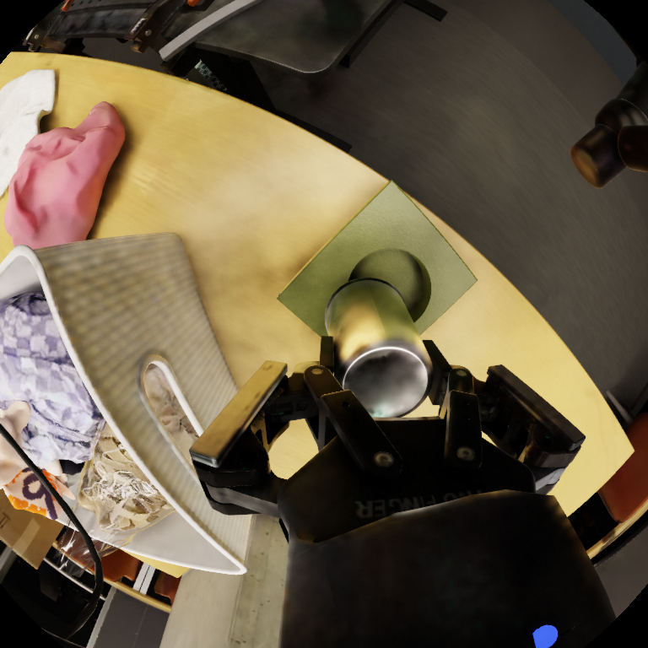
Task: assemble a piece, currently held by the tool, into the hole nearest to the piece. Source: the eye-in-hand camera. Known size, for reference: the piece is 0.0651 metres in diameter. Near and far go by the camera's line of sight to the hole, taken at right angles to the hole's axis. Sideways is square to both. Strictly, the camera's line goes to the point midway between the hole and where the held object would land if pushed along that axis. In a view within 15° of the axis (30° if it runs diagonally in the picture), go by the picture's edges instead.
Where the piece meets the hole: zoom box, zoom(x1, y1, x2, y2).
zoom(240, 180, 500, 440)
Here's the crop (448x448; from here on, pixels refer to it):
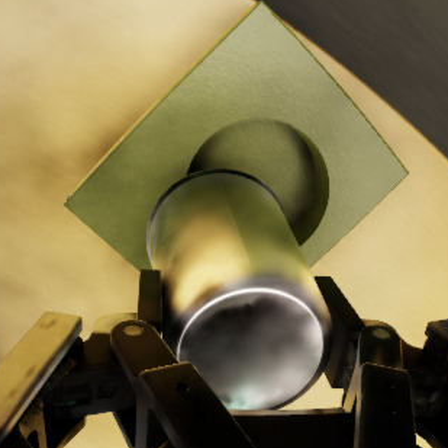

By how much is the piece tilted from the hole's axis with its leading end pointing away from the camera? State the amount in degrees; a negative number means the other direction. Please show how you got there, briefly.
If it were straight, the piece would be seen about 21° from end-on
It's seen about 22° from end-on
Its tail end leans 22 - 21 = 1° further from the camera, so its leading end points nearer to the camera
Final answer: -1

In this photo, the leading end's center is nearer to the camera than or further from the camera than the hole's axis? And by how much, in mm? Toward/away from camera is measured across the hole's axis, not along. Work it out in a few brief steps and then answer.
Leading end at (218, 238), hole at (258, 193)
Gap along the axis ≈ 12.8 mm
Pushed straight in, it lands at (215, 229)
Its miss has a component of 12.6 px further from the camera
Scale that way ≈ 2.01 px/mm
Offset = 12.6 / 2.01 = 6.3 mm
Final answer: 6.3 mm further

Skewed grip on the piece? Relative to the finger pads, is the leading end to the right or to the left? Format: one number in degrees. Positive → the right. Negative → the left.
0

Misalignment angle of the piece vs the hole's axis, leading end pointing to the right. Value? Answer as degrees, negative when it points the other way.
1
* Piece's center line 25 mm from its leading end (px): (225, 261)
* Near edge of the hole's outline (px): (225, 126)
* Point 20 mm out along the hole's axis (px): (267, 205)
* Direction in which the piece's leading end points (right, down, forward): [0.03, -0.38, 0.92]
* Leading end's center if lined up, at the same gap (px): (264, 200)
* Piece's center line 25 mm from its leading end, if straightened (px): (225, 260)
